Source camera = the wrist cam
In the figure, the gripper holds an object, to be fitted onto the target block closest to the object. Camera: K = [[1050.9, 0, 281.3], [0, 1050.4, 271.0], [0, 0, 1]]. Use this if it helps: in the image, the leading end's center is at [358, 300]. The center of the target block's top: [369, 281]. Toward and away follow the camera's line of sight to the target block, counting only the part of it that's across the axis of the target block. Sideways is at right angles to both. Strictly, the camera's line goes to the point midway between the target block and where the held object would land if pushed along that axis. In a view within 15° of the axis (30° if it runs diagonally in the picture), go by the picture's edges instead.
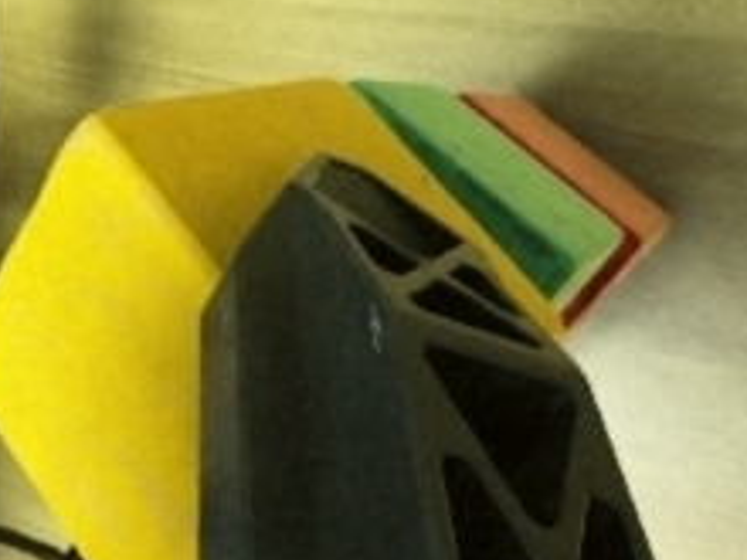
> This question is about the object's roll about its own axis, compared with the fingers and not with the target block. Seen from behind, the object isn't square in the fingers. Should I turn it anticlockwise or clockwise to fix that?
anticlockwise
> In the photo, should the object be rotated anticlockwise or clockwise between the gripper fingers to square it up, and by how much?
It should be rotated 5° anticlockwise between the fingers.
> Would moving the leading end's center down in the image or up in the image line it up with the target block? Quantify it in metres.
up, 0.0018 m
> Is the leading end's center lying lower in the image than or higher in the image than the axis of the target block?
lower
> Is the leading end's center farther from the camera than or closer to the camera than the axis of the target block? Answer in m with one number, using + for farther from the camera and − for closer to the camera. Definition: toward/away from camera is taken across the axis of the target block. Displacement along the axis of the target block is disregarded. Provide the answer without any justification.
-0.0038
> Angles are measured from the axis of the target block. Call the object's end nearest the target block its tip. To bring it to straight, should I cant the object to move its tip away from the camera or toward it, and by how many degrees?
Tip away from the camera, 14°
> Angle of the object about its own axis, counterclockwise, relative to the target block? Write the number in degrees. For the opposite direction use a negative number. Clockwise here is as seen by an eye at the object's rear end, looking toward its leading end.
-6
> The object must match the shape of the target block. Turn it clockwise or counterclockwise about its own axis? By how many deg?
counterclockwise, 6°
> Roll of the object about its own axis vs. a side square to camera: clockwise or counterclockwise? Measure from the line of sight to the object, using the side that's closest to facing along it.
counterclockwise
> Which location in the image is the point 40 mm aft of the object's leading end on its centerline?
[116, 401]
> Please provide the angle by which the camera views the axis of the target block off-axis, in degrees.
24°
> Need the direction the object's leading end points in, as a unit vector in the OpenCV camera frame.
[0.63, -0.22, 0.74]
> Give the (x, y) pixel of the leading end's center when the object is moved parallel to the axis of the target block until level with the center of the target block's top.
[398, 284]
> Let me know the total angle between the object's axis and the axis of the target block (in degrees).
14°
